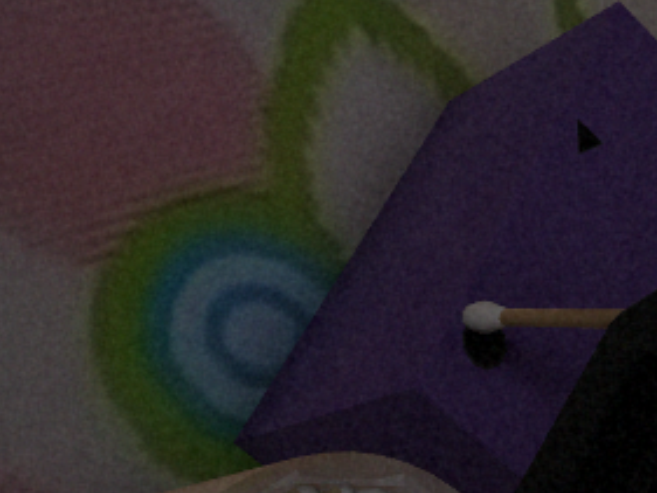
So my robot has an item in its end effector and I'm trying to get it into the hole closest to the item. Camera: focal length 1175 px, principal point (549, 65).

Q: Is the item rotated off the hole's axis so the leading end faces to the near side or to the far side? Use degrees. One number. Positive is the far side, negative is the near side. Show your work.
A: Leading end at (468, 316)
30 mm back along its center line: (601, 319)
If it were straight, that would be at (618, 262)
The difference has a component of 29.5 px to the near side
At about 6.17 px/mm, that's 29.5 / 6.17 = 4.8 mm
Its back end leans asin(4.8 / 30) = 9° that way, so its leading end points to the far side
=> 9
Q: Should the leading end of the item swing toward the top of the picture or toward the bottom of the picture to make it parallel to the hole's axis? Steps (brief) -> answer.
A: Leading end at (468, 316)
30 mm back along its center line: (601, 319)
If it were straight, that would be at (618, 262)
The difference has a component of 47.9 px toward the bottom of the picture
At about 8.86 px/mm, that's 47.9 / 8.86 = 5.4 mm
Its back end leans asin(5.4 / 30) = 10° that way, so its leading end points toward the top of the picture
=> down
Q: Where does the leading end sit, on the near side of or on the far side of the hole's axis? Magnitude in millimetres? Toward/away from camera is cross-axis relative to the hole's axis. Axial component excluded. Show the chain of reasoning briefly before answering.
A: Leading end at (468, 316), hole at (484, 342)
Gap along the axis ≈ 4.9 mm
Pushed straight in, it lands at (447, 324)
Its miss has a component of 30.3 px to the near side
Scale that way ≈ 5.78 px/mm
Offset = 30.3 / 5.78 = 5.2 mm
=> 5.2 mm to the near side
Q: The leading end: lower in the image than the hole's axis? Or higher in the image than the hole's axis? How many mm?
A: 4.0 mm higher
